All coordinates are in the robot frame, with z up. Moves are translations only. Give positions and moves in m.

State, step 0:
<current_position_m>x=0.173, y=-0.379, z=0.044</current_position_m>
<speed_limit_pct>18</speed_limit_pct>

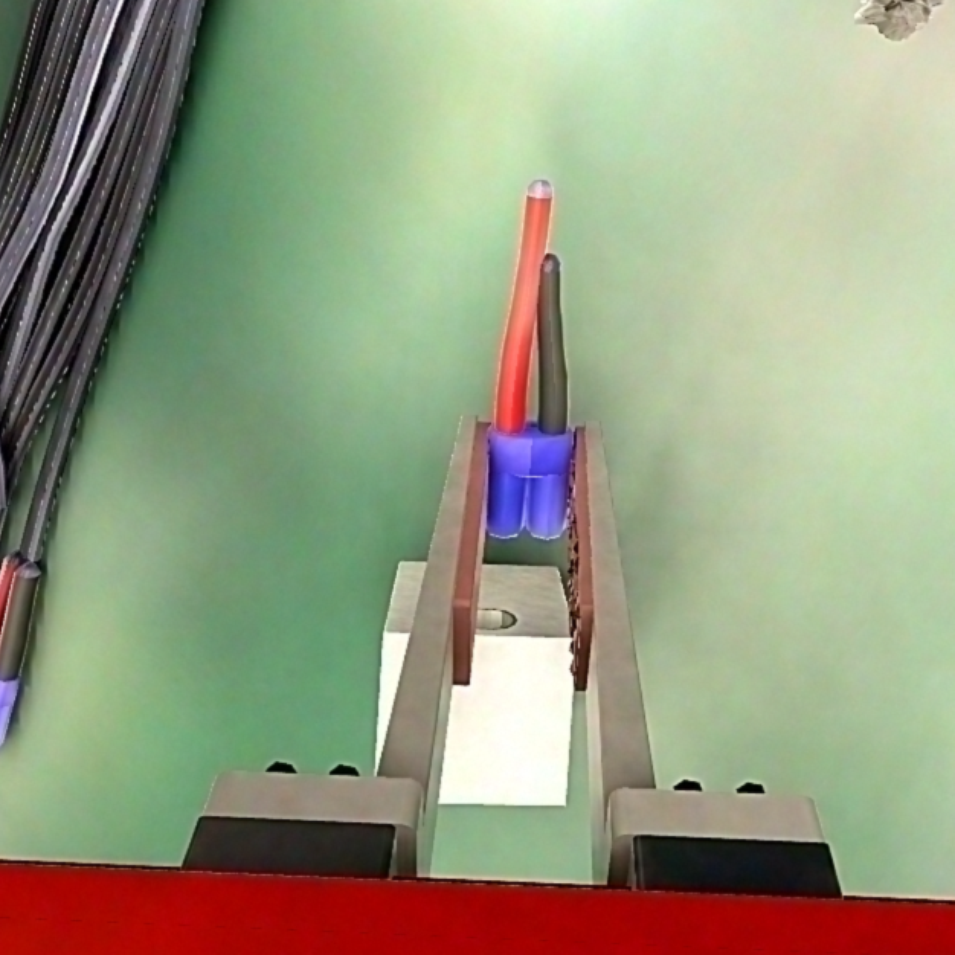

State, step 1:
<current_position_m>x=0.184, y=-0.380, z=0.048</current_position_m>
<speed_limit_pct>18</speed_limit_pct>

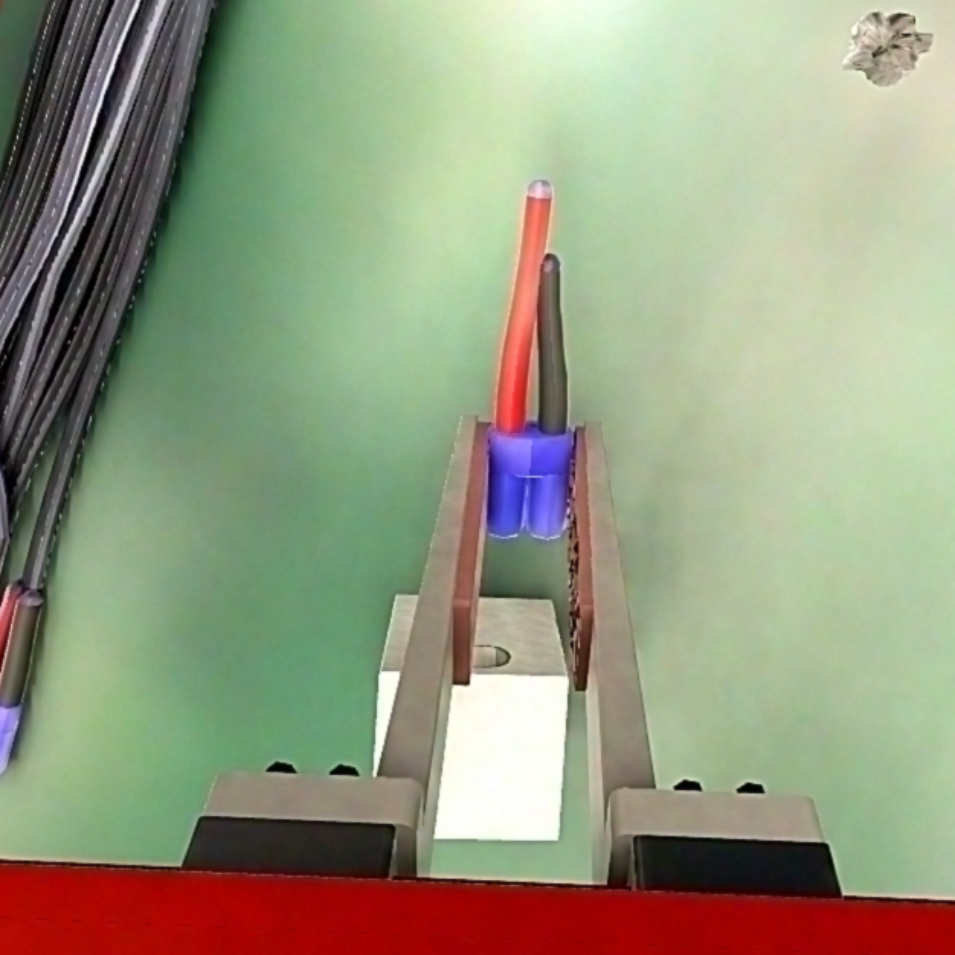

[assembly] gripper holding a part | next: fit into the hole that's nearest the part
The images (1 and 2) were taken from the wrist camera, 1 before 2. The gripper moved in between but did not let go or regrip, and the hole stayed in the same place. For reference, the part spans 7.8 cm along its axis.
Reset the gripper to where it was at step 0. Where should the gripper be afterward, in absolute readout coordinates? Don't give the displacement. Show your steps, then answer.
Now at x=0.184, y=-0.380, z=0.048
Move by x=-0.011, y=0.001, z=-0.004
x: 0.184 - 0.011 = 0.173
y: -0.380 + 0.001 = -0.379
z: 0.048 - 0.004 = 0.044
So: x=0.173, y=-0.379, z=0.044
